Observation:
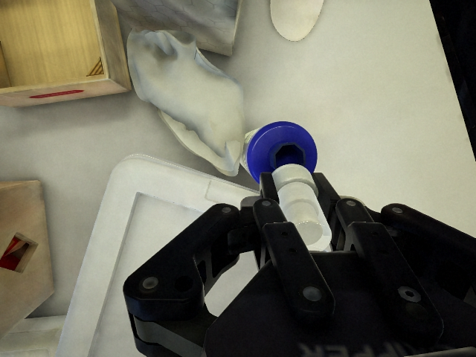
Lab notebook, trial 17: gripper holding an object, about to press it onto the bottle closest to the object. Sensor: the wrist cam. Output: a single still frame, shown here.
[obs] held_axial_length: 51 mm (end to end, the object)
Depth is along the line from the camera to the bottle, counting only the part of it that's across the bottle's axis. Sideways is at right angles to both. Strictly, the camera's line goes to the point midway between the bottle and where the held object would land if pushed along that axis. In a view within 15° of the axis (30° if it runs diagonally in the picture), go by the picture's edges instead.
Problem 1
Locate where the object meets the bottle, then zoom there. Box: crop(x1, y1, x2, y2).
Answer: crop(210, 130, 360, 280)
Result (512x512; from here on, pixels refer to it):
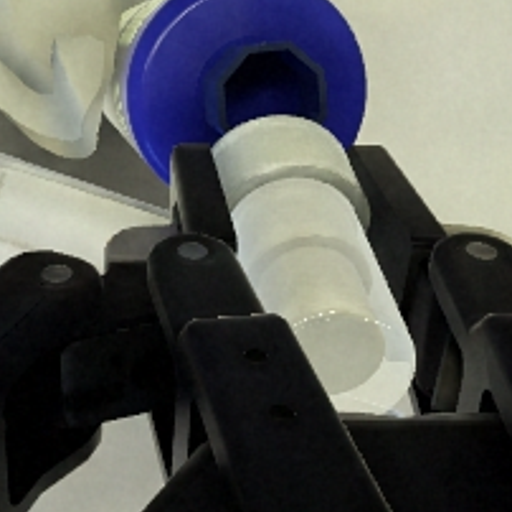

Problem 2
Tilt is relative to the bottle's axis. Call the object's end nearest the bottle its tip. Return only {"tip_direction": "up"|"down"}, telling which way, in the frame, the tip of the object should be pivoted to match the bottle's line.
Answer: {"tip_direction": "down"}

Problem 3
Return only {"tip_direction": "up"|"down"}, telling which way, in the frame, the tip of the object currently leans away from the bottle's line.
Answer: {"tip_direction": "up"}
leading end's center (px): (273, 183)
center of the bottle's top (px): (272, 99)
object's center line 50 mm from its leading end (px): (334, 370)
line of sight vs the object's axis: 32°
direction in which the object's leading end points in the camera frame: [0.00, -0.49, 0.87]
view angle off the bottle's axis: 15°

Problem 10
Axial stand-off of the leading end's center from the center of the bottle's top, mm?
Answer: Hard to tell from nearly end-on: probably 2 to 20 mm. A side view would help.
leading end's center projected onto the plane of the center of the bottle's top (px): (266, 179)
